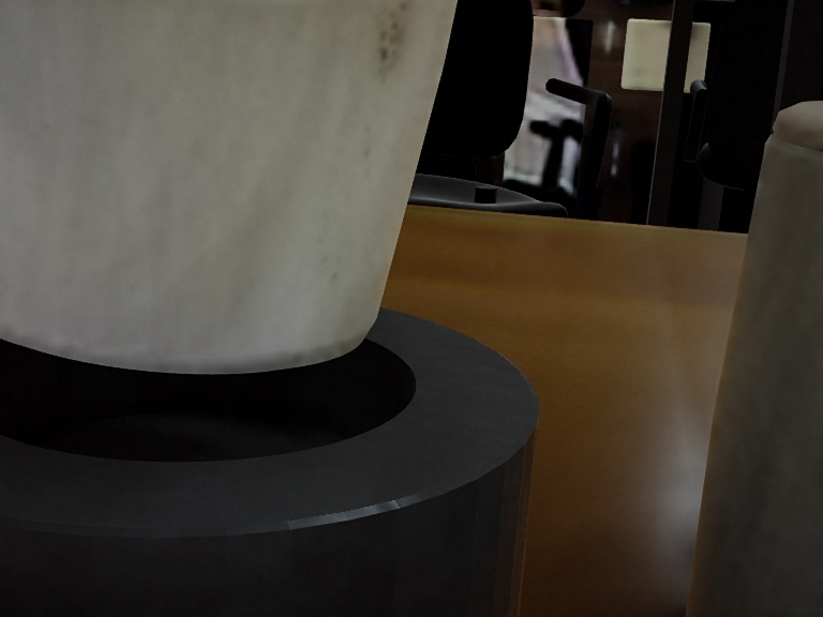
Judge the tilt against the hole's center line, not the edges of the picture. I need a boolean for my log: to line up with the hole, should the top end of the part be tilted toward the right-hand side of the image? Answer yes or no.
no
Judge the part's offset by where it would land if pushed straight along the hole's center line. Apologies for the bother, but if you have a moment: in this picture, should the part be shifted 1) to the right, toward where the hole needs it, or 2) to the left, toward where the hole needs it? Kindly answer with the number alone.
1
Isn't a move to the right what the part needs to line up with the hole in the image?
Yes
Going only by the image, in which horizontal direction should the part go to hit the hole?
Rightward
